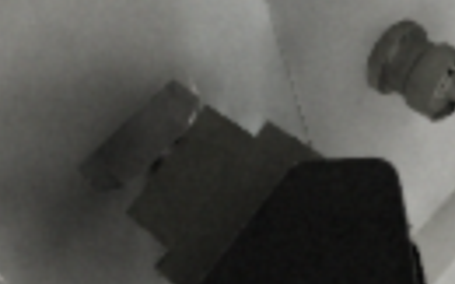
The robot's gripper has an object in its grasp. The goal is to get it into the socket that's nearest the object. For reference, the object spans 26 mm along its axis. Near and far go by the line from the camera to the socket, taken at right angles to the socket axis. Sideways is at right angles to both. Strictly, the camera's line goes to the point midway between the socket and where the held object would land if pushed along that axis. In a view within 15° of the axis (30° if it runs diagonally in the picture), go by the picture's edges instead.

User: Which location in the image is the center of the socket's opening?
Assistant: (145,138)

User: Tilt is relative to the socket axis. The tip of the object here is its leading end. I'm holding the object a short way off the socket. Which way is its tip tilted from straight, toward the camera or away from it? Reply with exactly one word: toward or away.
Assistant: away

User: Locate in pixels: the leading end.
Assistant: (182,169)

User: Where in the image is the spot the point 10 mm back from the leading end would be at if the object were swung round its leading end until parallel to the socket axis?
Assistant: (236,214)

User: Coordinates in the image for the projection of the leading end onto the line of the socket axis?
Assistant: (184,170)

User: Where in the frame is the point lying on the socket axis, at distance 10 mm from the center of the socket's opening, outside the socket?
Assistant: (195,179)

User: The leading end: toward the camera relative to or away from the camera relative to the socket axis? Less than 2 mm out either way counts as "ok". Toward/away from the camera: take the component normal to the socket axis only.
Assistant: ok

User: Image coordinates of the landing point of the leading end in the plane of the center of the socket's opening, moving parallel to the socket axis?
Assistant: (143,137)

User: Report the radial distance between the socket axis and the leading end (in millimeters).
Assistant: 0.4 mm
